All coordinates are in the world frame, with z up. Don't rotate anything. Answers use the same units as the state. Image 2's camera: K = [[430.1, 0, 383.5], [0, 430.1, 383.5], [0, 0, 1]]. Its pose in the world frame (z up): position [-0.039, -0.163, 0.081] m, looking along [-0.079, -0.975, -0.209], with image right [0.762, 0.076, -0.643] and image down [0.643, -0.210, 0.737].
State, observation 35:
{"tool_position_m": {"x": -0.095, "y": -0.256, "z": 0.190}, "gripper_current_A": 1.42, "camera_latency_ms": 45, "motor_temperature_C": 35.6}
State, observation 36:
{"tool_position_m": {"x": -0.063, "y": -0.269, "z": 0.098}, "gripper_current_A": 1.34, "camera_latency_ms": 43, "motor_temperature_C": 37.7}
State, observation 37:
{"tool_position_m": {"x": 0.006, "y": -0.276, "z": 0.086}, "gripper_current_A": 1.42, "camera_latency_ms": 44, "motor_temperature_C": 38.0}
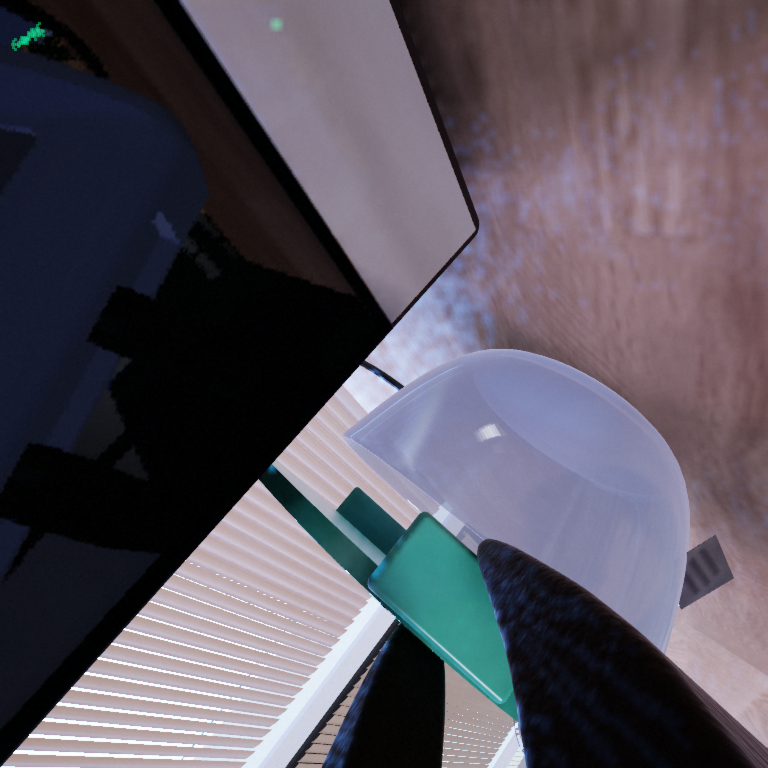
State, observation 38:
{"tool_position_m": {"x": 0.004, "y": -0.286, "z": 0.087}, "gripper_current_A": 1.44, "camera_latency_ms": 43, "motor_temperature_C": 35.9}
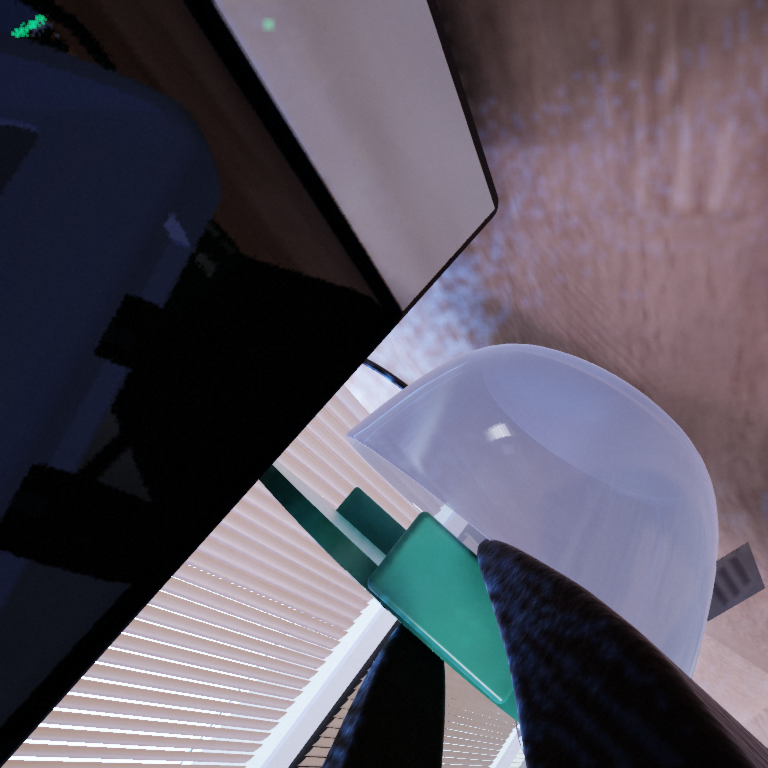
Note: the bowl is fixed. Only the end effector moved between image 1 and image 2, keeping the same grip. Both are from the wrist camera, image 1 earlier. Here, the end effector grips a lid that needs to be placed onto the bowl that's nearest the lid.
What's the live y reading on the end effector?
-0.286 m
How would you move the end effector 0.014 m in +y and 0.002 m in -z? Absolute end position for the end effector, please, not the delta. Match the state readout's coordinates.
{"x": 0.004, "y": -0.272, "z": 0.085}
